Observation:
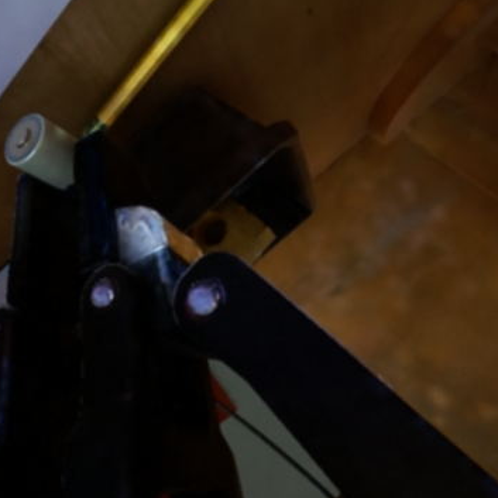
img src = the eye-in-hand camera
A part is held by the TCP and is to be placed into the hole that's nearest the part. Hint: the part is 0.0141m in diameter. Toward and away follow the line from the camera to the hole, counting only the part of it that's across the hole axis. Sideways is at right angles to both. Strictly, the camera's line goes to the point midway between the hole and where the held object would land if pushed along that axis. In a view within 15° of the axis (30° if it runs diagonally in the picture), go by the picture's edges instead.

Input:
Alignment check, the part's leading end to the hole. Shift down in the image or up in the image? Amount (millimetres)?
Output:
Up, 5.7 mm
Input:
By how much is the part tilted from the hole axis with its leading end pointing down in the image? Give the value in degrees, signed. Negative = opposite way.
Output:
0
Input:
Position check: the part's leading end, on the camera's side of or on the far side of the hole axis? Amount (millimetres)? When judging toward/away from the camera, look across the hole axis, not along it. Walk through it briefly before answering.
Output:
Leading end at (135, 203), hole at (208, 228)
Gap along the axis ≈ 56.9 mm
Pushed straight in, it lands at (186, 230)
Its miss has a component of 18.4 px away from the camera
Scale that way ≈ 2.33 px/mm
Offset = 18.4 / 2.33 = 7.9 mm
Answer: Far side, 7.9 mm
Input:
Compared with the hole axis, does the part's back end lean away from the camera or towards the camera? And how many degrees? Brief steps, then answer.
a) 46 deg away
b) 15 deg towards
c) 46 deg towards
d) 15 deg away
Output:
If it were straight, the part would be seen about 25° from end-on
It's seen about 40° from end-on
Its back end leans 40 - 25 = 15° away from the camera, so its leading end points towards the camera
Answer: d
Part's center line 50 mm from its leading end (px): (20, 136)
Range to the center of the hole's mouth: 18.8 cm
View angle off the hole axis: 16 deg
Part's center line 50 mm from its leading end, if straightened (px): (50, 157)
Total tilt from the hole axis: 15 deg
